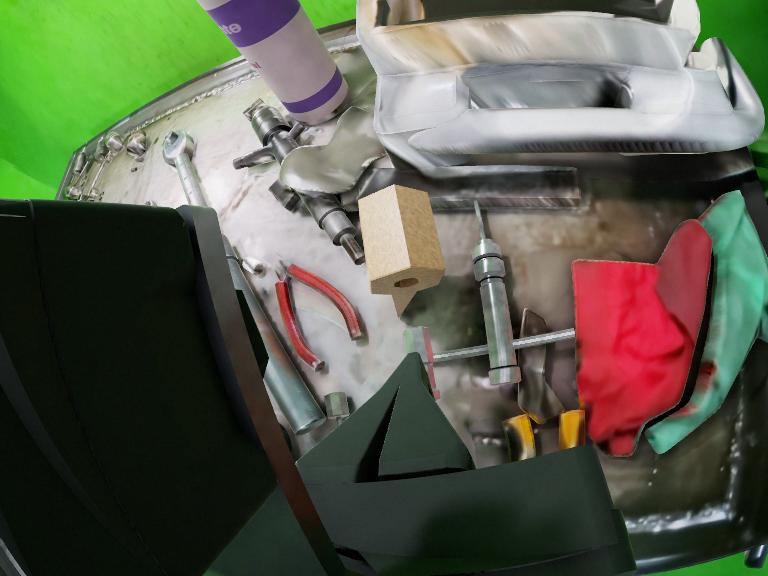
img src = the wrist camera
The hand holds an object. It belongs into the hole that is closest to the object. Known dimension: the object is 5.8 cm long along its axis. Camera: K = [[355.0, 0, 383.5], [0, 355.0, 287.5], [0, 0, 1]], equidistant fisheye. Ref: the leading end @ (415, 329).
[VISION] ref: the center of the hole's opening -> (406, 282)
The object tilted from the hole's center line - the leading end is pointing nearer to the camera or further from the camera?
further

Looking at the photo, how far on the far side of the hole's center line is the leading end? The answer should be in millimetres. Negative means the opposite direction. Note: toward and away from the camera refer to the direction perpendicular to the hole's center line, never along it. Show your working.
Leading end at (415, 329), hole at (406, 282)
Gap along the axis ≈ 24.5 mm
Pushed straight in, it lands at (406, 280)
Its miss has a component of 2.5 px nearer to the camera
Scale that way ≈ 0.65 px/mm
Offset = 2.5 / 0.65 = 3.8 mm
So: -3.8

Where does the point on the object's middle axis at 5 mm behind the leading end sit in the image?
(417, 340)

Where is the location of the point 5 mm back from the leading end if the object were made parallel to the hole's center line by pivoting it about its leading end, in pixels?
(417, 340)
